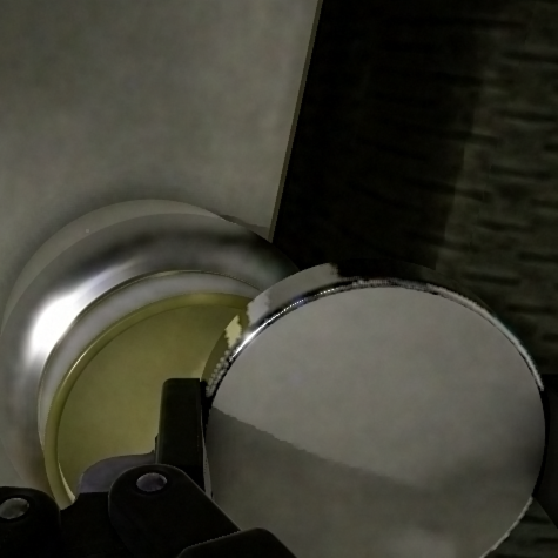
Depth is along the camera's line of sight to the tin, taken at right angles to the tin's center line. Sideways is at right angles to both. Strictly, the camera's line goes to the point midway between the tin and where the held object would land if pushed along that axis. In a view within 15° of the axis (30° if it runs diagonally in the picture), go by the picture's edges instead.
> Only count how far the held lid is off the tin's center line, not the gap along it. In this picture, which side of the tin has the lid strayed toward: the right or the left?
It has strayed toward the right.
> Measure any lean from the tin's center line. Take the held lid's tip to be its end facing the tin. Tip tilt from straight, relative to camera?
8° away from the camera.
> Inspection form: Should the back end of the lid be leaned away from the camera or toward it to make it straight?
The back end should be leaned 8° away from the camera.
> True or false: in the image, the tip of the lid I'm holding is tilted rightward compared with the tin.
True
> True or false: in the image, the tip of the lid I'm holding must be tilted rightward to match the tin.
False
